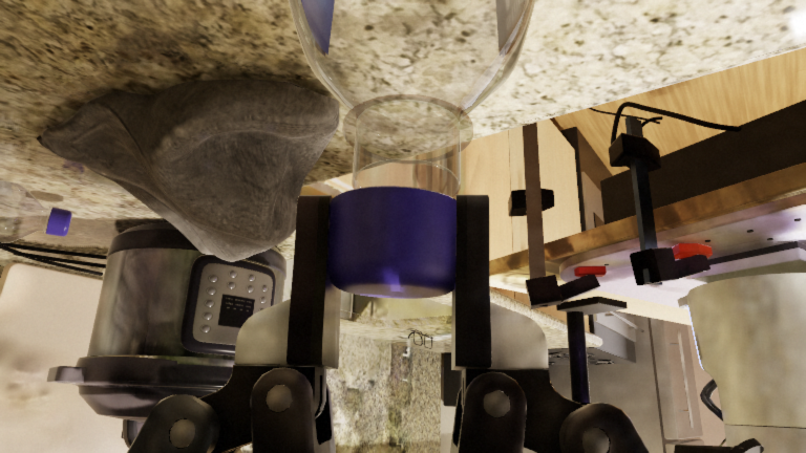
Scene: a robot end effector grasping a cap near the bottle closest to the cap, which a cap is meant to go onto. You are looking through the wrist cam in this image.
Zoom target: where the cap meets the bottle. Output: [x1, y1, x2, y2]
[310, 120, 520, 330]
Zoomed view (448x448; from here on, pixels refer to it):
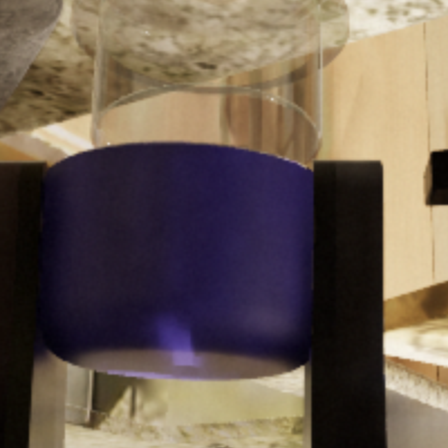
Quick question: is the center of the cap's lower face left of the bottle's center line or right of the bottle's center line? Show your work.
Leading end at [186, 186], bottle at [205, 143]
Gap along the axis ≈ 4.2 mm
Pushed straight on, it lands at [187, 151]
Its miss has a component of 17.2 px left
Scale that way ≈ 9.03 px/mm
Offset = 17.2 / 9.03 = 1.9 mm
Answer: Left
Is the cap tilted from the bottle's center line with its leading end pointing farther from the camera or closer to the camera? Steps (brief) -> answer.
Leading end at [186, 186]
20 mm back along its center line: [178, 365]
If it were straight, that would be at [180, 363]
The difference has a component of 2.9 px farther from the camera
At about 2.0 px/mm, that's 2.9 / 2.0 = 1.4 mm
Its rear end leans asin(1.4 / 20) = 4° that way, so its leading end points closer to the camera
Answer: Closer
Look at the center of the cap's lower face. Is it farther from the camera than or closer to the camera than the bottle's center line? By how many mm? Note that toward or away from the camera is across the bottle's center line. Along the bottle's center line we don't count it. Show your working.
Leading end at [186, 186], bottle at [205, 143]
Gap along the axis ≈ 4.2 mm
Pushed straight on, it lands at [187, 151]
Its miss has a component of 8.6 px farther from the camera
Scale that way ≈ 3.53 px/mm
Offset = 8.6 / 3.53 = 2.4 mm
Answer: Farther, 2.4 mm
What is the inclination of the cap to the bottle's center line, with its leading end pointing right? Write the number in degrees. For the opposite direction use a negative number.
1
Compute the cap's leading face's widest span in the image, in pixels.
284 px
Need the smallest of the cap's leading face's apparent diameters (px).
83 px
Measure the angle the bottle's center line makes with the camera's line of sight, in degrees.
67°
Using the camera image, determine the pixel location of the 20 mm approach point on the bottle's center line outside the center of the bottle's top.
[199, 319]
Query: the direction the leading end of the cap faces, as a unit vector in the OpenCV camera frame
[0.04, -0.97, 0.26]
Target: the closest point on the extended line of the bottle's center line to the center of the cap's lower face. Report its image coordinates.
[204, 178]
